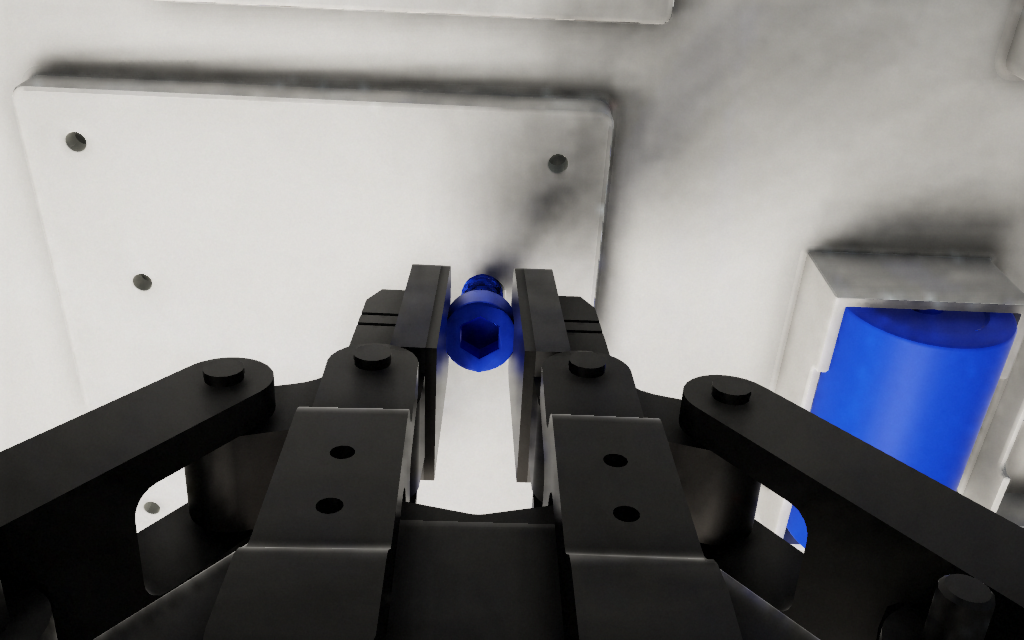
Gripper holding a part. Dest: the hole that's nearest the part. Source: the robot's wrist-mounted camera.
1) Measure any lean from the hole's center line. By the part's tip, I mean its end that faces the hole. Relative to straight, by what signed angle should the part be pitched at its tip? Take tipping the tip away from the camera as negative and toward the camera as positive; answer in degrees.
+13°
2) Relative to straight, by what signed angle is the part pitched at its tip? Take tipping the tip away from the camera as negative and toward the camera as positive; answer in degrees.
-13°
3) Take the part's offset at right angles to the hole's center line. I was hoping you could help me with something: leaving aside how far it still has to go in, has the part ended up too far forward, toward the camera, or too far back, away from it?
forward
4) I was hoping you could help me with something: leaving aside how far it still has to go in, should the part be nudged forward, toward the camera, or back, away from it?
back
